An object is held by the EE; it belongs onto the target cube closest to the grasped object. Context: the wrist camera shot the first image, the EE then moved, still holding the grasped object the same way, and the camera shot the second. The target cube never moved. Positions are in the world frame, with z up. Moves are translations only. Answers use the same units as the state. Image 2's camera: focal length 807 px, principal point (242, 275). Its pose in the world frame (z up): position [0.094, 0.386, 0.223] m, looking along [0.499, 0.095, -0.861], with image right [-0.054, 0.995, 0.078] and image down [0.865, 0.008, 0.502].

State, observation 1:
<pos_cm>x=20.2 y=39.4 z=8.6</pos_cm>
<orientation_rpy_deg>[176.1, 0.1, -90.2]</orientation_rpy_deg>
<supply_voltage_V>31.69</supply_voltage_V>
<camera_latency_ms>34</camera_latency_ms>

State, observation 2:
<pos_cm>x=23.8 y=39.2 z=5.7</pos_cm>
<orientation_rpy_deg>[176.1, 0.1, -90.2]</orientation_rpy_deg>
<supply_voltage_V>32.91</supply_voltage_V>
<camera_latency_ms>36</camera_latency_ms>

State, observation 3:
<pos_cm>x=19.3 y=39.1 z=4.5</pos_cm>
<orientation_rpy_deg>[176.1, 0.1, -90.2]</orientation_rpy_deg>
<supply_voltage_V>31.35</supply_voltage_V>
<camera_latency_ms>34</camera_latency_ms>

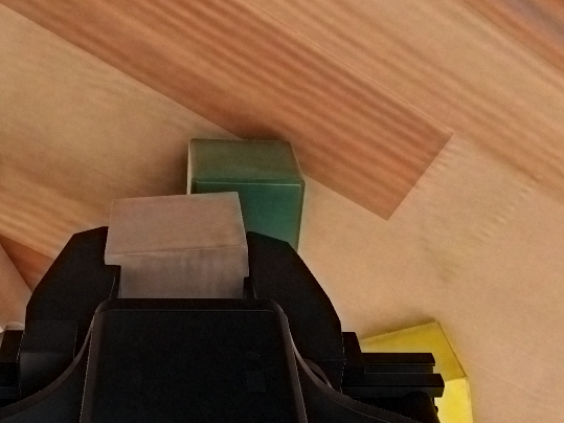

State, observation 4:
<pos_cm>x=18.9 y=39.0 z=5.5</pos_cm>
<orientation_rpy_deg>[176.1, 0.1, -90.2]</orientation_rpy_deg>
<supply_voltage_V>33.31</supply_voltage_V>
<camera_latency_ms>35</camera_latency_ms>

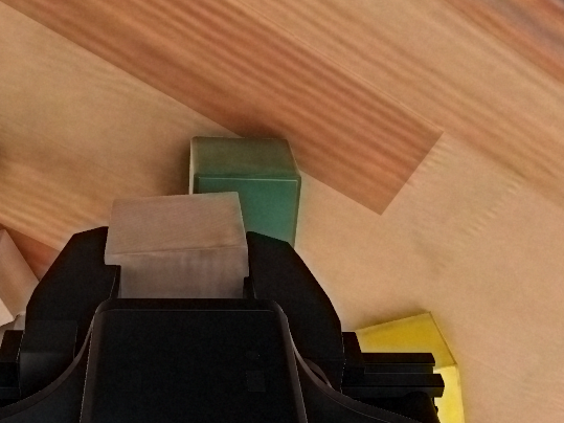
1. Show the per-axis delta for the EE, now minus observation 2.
x=-4.9 y=-0.2 z=-0.2

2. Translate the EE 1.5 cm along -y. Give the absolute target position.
x=18.9 y=37.5 z=5.5
